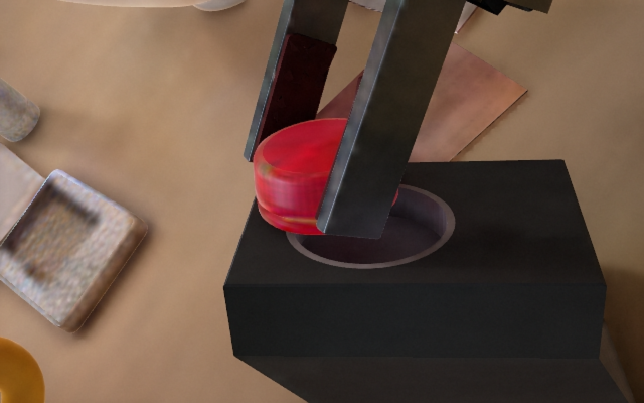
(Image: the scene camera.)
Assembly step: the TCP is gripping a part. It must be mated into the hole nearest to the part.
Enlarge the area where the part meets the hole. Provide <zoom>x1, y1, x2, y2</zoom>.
<zoom>160, 20, 540, 400</zoom>
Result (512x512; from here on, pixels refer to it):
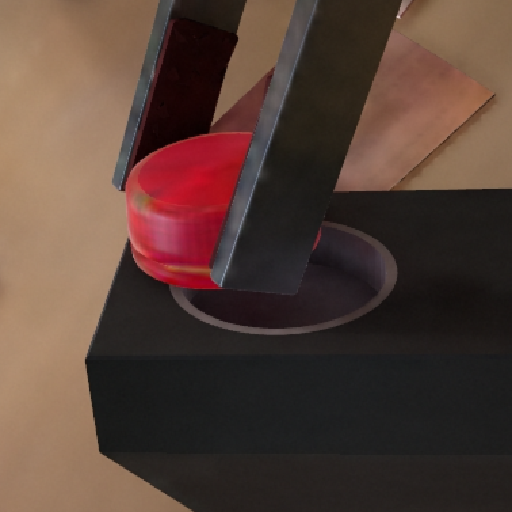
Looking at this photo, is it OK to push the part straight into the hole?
No. Tilt the part's rear end 3° right, pivoting on its leading end. Shift the part 11.3 mm right and 13.8 mm to the near side. Then guide it straight in.
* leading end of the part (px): (226, 238)
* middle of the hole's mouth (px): (282, 271)
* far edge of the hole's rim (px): (276, 223)
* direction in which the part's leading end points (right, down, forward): [0.12, 0.86, 0.49]
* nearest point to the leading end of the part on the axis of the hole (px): (281, 267)
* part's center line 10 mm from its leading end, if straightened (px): (223, 197)
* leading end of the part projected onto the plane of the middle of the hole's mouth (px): (226, 243)
